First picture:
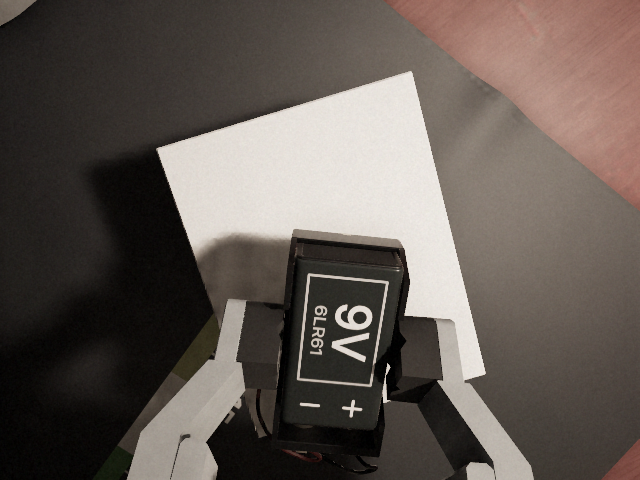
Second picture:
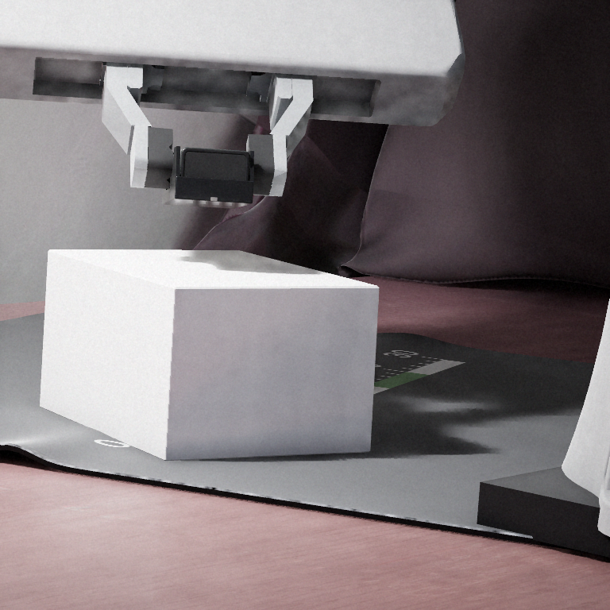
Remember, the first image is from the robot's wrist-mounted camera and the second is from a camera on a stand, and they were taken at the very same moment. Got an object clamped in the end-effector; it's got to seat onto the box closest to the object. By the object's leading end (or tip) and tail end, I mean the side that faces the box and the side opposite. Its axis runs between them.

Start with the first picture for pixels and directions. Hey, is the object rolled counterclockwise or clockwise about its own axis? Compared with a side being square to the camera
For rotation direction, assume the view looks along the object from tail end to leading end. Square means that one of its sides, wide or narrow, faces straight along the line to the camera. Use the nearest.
Clockwise

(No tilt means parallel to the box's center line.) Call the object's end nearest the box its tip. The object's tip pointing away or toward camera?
toward

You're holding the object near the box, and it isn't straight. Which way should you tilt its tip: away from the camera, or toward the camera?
away

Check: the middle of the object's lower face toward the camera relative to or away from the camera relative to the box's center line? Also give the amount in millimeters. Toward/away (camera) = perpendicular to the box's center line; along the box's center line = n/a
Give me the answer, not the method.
Away, 11.1 mm

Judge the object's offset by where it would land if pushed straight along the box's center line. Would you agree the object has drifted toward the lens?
No
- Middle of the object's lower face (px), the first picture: (334, 324)
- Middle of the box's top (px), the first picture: (329, 268)
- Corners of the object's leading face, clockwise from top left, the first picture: (293, 227), (399, 238), (370, 407), (277, 399)
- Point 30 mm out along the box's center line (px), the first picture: (334, 294)
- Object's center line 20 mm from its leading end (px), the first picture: (337, 363)
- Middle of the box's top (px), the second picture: (209, 267)
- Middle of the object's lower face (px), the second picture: (205, 204)
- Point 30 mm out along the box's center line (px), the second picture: (214, 187)
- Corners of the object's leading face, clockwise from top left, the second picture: (161, 204), (174, 198), (252, 203), (235, 208)
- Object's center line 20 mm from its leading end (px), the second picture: (208, 151)
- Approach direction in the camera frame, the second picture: [-0.07, 0.99, 0.13]
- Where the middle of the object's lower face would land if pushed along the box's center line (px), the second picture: (202, 263)
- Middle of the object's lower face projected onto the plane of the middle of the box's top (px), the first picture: (331, 299)

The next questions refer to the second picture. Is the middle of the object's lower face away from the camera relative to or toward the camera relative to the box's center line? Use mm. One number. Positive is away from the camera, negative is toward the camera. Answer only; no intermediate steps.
10.8

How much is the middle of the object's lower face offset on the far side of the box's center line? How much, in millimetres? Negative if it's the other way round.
10.8
